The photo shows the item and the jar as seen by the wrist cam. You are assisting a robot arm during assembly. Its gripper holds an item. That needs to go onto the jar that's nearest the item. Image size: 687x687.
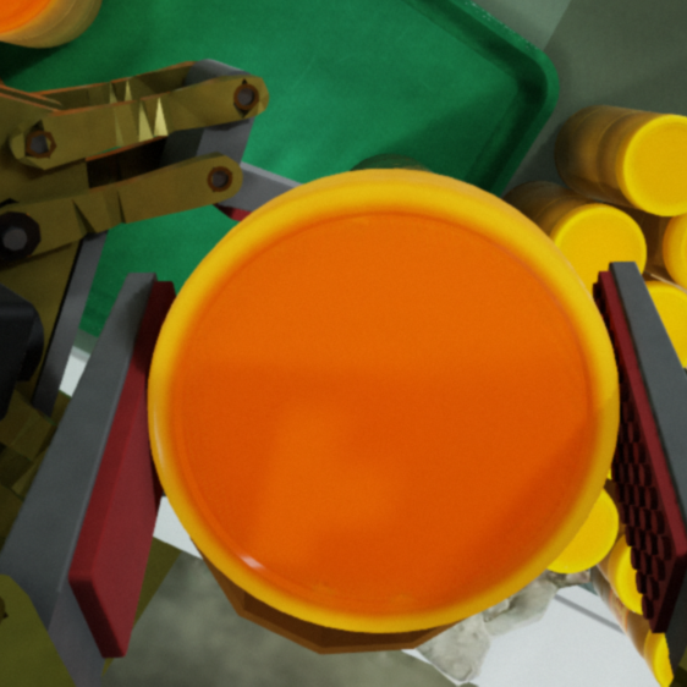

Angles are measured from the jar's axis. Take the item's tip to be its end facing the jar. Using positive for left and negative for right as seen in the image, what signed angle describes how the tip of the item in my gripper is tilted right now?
-8°
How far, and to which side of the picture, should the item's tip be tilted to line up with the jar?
8° to the left
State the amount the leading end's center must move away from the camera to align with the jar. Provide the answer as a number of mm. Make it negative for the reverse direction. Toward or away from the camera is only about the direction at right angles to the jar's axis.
21.0
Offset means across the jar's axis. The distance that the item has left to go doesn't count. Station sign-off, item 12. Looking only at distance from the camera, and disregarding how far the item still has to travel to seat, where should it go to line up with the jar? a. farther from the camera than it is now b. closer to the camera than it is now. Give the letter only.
a
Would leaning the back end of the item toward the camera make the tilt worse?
Yes
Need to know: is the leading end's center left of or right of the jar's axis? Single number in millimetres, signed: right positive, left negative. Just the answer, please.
7.3
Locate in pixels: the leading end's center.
[388, 386]
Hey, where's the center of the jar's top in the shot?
[376, 486]
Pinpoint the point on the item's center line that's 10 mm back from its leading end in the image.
[386, 407]
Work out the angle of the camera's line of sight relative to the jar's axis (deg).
26 degrees
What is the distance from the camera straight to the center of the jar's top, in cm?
17.6 cm
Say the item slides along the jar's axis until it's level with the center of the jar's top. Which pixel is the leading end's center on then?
[381, 370]
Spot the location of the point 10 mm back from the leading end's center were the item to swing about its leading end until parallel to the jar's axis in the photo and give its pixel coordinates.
[396, 407]
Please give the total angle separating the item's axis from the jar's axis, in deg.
9 degrees
